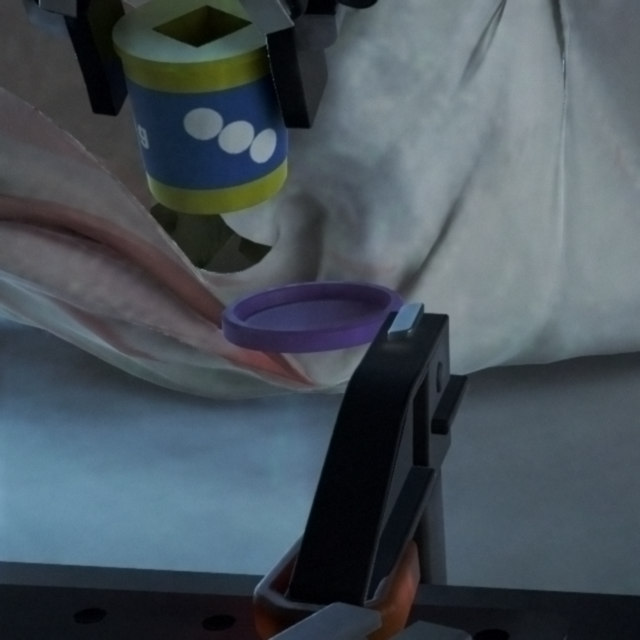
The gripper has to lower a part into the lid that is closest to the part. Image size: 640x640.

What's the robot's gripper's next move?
Swing the part's top 15° away from the viewer, pivoting on its bottom. Shift the part 23.1 mm to the right and 1.0 mm away from the viewer. Then slide it straight in.
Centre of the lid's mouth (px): [312, 305]
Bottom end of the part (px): [218, 182]
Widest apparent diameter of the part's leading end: 138 px
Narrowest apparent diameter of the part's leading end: 62 px
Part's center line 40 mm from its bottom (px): [203, 51]
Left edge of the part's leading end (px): [149, 189]
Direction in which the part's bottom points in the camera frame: [0.08, 0.85, 0.52]
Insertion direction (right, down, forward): [0.07, 0.96, 0.28]
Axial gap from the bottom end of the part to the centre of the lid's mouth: 37.6 mm
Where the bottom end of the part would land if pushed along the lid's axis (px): [230, 313]
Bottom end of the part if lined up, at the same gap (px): [301, 175]
